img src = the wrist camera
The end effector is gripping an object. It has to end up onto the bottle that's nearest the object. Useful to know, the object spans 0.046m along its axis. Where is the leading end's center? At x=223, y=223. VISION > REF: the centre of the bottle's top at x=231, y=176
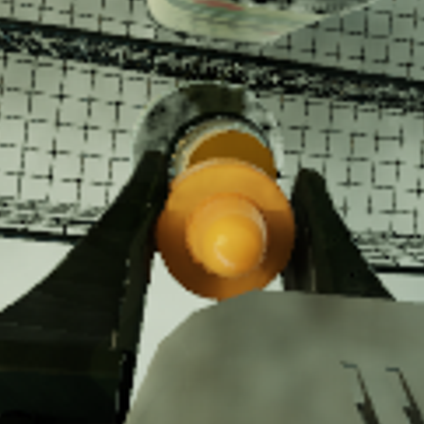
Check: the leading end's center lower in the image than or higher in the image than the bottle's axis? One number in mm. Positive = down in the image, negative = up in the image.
+9
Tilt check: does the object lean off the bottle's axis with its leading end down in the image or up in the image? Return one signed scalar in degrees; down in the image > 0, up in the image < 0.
+4
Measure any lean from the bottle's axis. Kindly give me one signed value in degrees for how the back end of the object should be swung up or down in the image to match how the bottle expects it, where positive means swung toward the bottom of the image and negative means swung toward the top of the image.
+4°
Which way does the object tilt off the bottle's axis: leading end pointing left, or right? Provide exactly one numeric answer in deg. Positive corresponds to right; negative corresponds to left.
+3
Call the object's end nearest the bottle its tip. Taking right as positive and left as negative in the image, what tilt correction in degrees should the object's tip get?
-3°
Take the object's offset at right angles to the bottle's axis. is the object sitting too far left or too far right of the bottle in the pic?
too far left
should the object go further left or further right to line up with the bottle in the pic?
further right
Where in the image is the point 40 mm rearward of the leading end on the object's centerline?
x=234, y=246
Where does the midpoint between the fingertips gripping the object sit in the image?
x=227, y=188
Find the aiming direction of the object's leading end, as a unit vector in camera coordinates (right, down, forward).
[-0.20, 0.05, 0.98]
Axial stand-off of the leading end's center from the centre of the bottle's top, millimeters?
Unclear when looking along the axis: roughly 16 to 38 mm. A side view would settle it.
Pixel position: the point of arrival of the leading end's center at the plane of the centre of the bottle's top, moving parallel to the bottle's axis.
x=212, y=208
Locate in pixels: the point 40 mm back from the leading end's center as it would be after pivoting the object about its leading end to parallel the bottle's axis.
x=247, y=260
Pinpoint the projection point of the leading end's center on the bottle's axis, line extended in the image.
x=244, y=188
